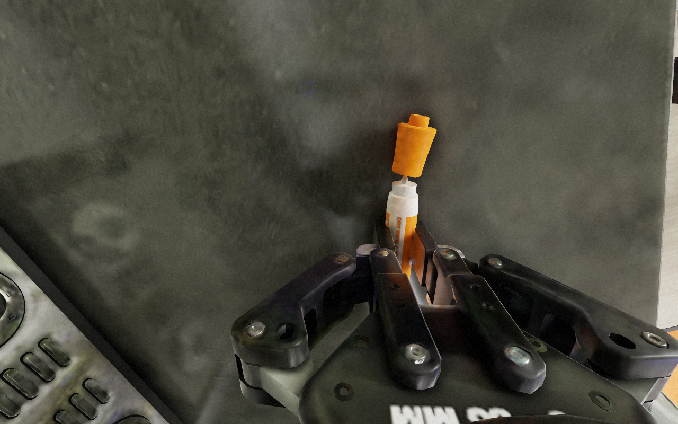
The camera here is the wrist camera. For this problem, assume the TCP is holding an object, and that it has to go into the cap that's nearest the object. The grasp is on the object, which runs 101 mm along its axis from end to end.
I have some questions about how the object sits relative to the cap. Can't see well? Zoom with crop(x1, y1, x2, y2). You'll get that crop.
crop(350, 140, 460, 250)
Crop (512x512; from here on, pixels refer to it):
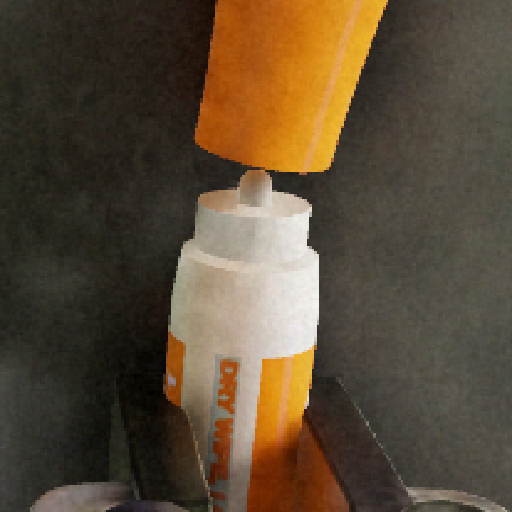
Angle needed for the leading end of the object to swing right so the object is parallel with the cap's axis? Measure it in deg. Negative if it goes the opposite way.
+7.9
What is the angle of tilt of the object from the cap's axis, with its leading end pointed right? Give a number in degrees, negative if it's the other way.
-7.9
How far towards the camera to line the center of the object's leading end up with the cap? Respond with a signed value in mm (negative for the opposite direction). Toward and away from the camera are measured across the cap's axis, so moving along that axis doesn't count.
0.0
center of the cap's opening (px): (262, 150)
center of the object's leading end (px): (257, 169)
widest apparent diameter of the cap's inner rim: 125 px
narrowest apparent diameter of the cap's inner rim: 30 px
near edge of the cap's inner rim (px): (258, 165)
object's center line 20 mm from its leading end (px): (241, 331)
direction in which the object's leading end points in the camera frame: [0.01, -0.93, -0.37]
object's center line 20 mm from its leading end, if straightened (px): (218, 327)
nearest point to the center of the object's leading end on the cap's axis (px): (257, 169)
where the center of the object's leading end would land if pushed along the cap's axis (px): (261, 150)
